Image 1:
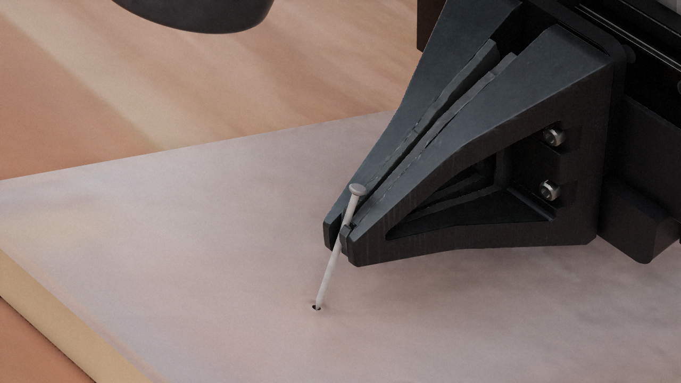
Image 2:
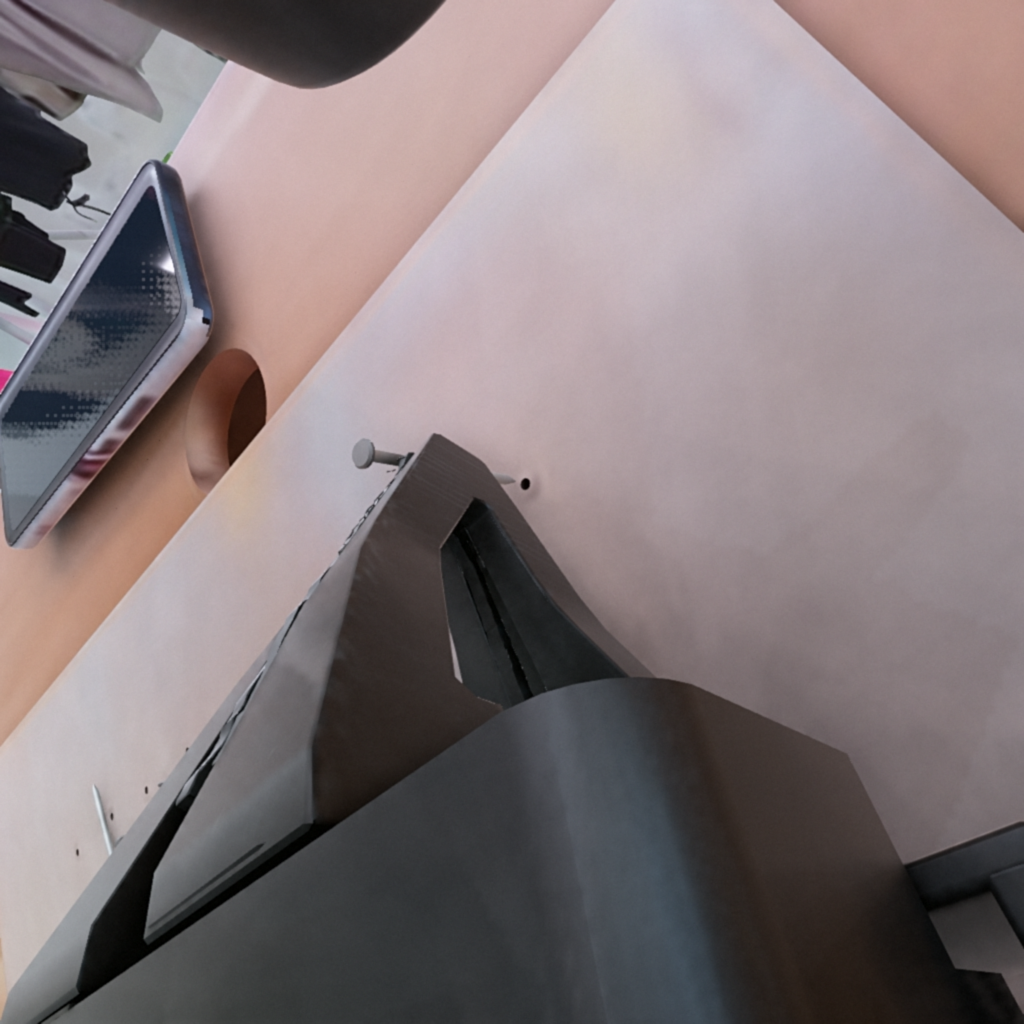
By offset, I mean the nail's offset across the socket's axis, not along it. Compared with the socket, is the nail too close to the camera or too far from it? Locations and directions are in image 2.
Too far
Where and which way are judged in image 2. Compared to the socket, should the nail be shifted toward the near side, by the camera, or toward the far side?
Toward the near side, 2.3 mm.
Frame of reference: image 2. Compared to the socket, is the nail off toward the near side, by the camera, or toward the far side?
Toward the far side, 2.3 mm.
